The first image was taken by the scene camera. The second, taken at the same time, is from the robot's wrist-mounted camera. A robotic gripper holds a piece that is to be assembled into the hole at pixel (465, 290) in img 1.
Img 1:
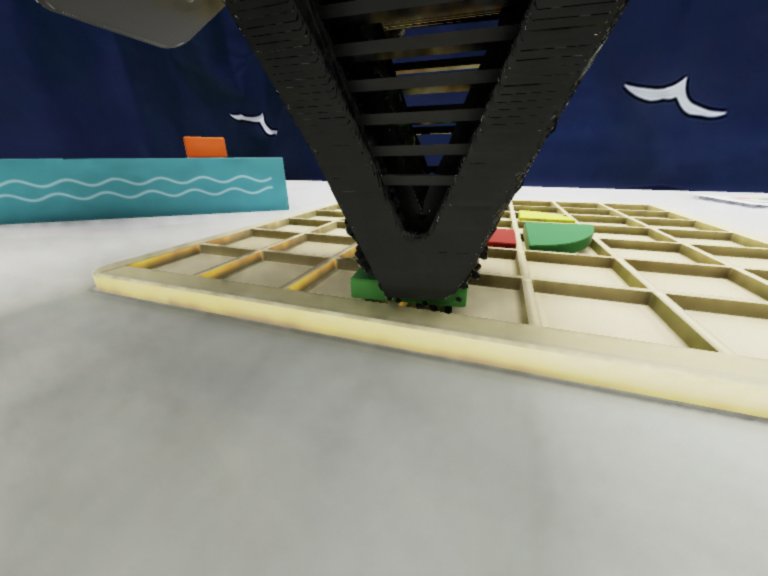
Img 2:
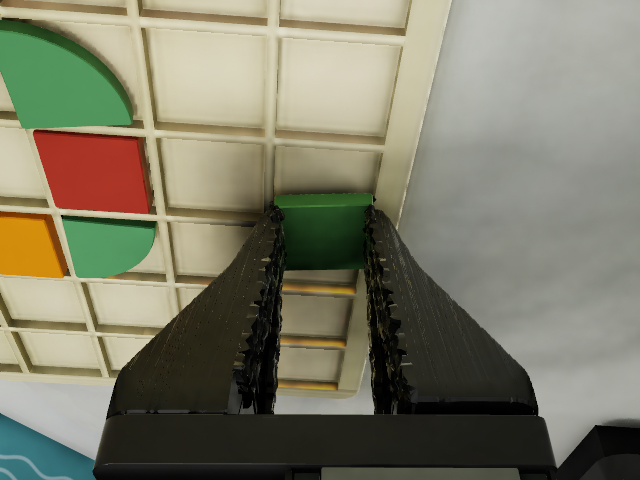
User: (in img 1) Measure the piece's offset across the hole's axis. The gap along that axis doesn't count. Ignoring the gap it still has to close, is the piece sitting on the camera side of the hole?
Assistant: No
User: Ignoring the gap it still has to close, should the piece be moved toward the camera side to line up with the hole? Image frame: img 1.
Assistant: Yes
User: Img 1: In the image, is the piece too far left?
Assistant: Yes
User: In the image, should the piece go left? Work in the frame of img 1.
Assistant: No
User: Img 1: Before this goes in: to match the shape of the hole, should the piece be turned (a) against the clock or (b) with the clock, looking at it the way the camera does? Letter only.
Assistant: b
